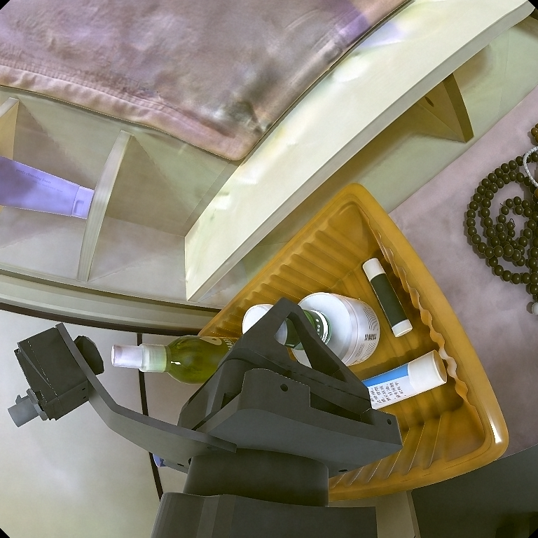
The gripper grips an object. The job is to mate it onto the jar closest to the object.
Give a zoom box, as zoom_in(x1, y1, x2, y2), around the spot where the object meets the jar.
zoom_in(240, 280, 340, 380)
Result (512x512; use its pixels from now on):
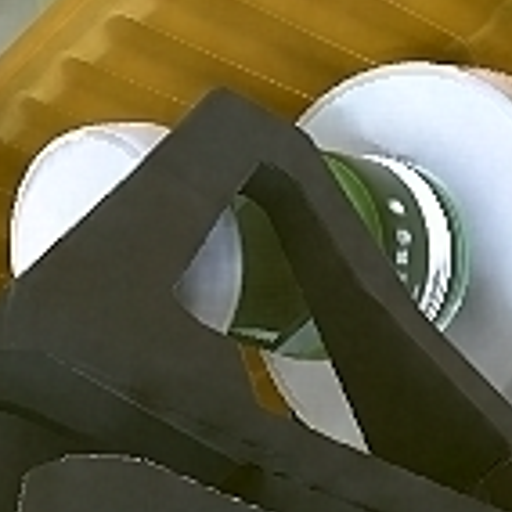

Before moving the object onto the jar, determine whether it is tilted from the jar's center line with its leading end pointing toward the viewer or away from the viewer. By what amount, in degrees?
away, 3 degrees

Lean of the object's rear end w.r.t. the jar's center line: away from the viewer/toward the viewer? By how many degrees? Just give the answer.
toward, 3 degrees
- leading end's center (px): (147, 250)
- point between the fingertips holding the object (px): (185, 198)
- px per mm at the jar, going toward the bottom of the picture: 7.5
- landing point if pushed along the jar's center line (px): (249, 256)
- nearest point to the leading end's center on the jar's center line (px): (156, 248)
